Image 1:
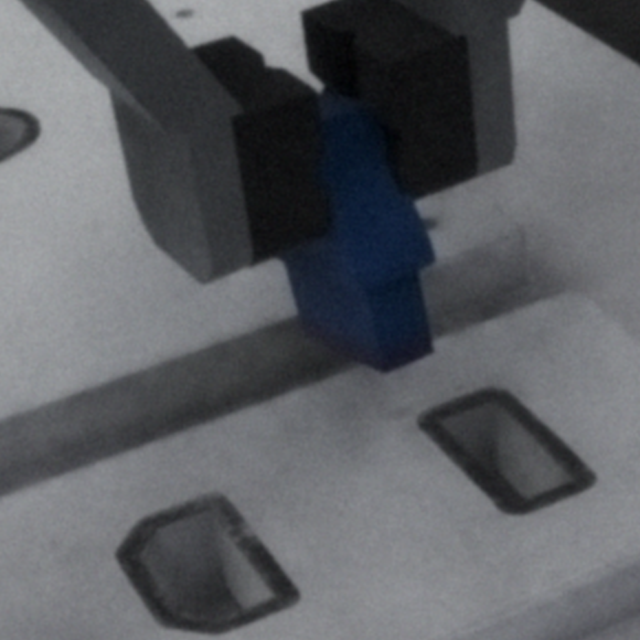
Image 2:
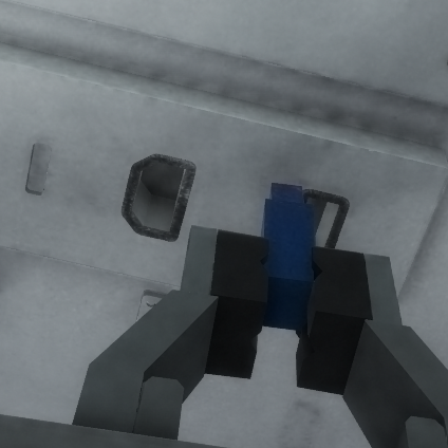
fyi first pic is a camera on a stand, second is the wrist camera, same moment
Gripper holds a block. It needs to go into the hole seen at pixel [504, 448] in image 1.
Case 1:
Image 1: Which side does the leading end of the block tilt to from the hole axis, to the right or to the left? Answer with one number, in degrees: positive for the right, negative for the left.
5

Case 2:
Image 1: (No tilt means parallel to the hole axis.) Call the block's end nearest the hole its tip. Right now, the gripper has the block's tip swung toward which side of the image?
Right

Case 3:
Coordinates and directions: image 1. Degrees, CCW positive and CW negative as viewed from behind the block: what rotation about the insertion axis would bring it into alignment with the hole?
-7°

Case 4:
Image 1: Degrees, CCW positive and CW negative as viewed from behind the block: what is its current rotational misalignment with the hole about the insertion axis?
7°

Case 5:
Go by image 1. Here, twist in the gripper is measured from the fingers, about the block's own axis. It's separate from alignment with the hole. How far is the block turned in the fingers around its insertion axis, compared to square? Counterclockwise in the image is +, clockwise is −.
2°

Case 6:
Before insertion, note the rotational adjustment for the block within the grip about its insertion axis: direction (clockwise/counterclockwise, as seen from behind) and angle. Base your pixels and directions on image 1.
Clockwise, 2°

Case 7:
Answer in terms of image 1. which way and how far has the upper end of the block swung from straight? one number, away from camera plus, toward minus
+10°

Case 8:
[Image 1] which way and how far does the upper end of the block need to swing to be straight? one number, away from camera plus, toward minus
-10°

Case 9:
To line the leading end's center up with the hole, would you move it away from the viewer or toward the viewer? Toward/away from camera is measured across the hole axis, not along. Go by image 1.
toward

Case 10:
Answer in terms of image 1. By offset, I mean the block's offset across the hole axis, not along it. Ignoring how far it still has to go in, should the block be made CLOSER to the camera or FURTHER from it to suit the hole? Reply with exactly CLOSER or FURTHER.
CLOSER

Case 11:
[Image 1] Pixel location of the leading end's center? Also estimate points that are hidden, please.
(367, 344)

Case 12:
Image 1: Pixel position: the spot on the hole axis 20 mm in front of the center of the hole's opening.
(490, 294)

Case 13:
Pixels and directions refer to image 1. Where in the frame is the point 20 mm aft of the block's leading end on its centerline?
(326, 171)

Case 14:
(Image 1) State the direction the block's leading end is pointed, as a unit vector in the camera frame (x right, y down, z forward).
[0.18, 0.85, 0.50]

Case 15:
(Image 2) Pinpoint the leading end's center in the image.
(281, 223)

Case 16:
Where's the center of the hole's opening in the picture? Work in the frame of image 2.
(312, 234)

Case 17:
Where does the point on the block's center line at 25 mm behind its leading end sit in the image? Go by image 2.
(284, 298)

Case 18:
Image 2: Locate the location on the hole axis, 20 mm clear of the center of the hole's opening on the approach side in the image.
(315, 302)

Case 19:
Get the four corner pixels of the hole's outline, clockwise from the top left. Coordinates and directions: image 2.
(307, 197), (339, 204), (317, 269), (286, 262)

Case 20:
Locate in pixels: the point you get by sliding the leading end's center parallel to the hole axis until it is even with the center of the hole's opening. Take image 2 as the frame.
(281, 186)

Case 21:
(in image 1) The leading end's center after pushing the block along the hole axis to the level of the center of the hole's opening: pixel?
(380, 432)
